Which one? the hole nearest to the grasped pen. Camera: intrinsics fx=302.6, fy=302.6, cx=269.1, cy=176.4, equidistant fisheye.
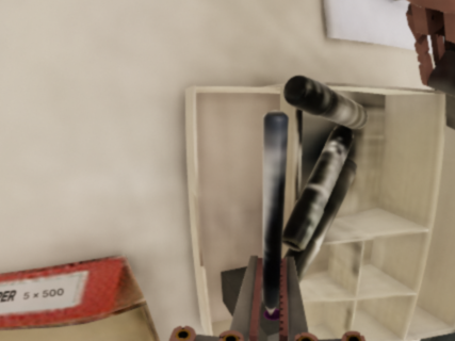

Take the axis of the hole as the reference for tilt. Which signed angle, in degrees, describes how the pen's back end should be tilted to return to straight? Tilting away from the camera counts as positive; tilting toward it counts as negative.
+22°

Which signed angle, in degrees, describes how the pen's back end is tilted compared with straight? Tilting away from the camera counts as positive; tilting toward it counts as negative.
-22°

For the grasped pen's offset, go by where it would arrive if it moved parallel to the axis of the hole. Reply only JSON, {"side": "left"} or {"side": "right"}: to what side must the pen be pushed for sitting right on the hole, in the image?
{"side": "right"}

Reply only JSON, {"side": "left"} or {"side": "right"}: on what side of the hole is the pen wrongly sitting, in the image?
{"side": "left"}
